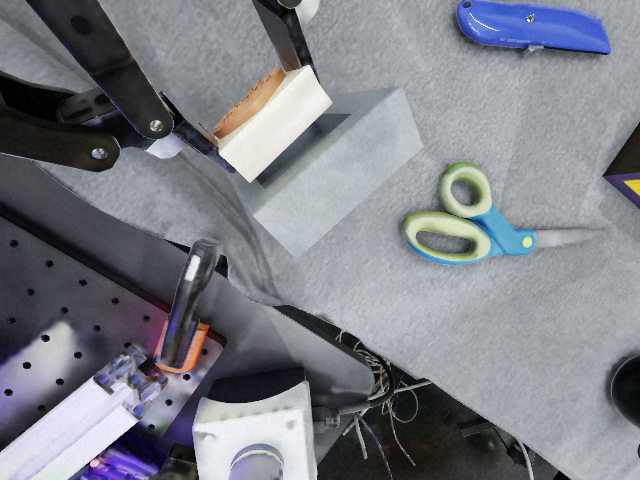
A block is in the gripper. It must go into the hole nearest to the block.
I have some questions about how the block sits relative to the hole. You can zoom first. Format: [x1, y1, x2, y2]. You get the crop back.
[230, 60, 410, 240]
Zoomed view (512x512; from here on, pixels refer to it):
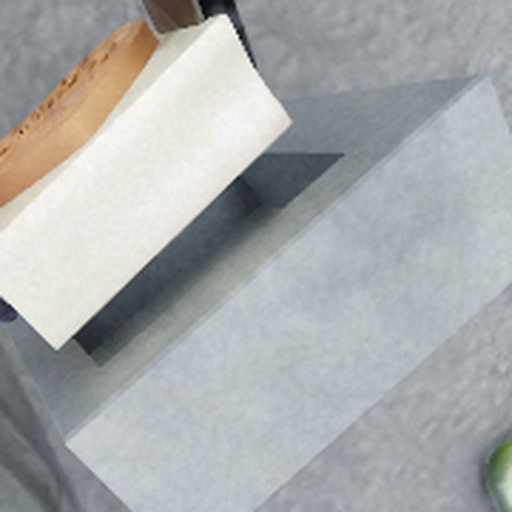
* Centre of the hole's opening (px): (174, 242)
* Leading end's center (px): (136, 217)
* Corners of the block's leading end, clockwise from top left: (23, 285), (196, 116), (293, 123), (57, 351)
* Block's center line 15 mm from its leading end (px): (78, 147)
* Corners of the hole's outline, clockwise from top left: (47, 308), (228, 151), (347, 152), (99, 368)
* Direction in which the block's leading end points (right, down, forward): [0.58, 0.57, 0.59]
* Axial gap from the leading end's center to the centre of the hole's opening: 7.1 mm
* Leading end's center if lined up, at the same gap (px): (151, 209)
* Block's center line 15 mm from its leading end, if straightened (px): (82, 143)
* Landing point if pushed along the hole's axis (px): (159, 249)
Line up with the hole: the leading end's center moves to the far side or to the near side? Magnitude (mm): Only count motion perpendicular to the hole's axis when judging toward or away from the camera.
2.6 mm to the near side
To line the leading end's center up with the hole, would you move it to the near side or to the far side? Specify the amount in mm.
2.6 mm to the near side
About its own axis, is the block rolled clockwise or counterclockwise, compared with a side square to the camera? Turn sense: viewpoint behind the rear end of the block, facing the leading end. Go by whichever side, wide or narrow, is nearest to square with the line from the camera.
Counterclockwise
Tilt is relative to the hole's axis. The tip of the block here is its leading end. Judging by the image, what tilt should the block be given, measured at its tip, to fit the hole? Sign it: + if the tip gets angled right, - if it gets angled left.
-4°
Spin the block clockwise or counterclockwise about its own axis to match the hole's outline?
Counterclockwise
